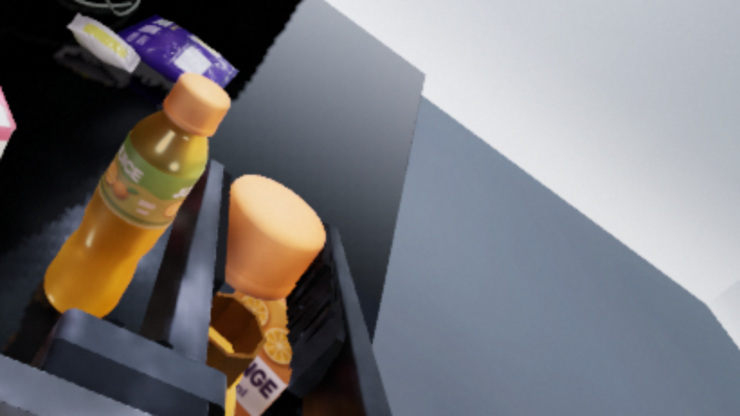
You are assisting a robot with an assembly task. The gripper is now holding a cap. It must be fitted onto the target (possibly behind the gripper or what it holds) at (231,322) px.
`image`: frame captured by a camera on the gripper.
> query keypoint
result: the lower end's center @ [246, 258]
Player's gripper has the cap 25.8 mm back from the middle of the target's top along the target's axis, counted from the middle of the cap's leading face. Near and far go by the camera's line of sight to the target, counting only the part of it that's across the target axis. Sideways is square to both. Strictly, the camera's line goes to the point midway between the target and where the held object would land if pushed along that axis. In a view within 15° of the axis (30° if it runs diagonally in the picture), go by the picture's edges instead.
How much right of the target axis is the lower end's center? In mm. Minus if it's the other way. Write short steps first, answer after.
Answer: Lower end at [246, 258], target at [231, 322]
Gap along the axis ≈ 25.8 mm
Pushed straight on, it lands at [201, 315]
Its miss has a component of 28.2 px left
Scale that way ≈ 3.3 px/mm
Offset = 28.2 / 3.3 = 8.5 mm
Answer: -8.5

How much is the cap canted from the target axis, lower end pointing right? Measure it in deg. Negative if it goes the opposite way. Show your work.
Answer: Lower end at [246, 258]
10 mm back along its center line: [264, 232]
If it were straight, that would be at [264, 234]
The difference has a component of 1.1 px left
At about 3.62 px/mm, that's 1.1 / 3.62 = 0.3 mm
Its rear end leans asin(0.3 / 10) = 2° that way, so its lower end points right
Answer: 2

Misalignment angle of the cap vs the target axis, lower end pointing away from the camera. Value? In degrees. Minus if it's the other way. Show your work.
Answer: If it were straight, the cap would be seen about 56° from end-on
It's seen about 59° from end-on
Its rear end leans 59 - 56 = 3° away from the camera, so its lower end points toward the camera
Answer: -3

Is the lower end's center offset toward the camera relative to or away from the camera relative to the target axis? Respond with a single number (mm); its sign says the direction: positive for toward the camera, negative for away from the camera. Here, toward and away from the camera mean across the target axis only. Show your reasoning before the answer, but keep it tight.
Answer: Lower end at [246, 258], target at [231, 322]
Gap along the axis ≈ 25.8 mm
Pushed straight on, it lands at [201, 315]
Its miss has a component of 13.5 px toward the camera
Scale that way ≈ 2.18 px/mm
Offset = 13.5 / 2.18 = 6.2 mm
Answer: 6.2

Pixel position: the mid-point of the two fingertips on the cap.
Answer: [258, 220]

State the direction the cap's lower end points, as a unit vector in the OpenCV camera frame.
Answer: [-0.52, 0.77, 0.36]

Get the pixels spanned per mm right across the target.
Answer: 3.3

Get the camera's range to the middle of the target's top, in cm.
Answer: 19.0 cm

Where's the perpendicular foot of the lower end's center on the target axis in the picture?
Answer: [276, 267]
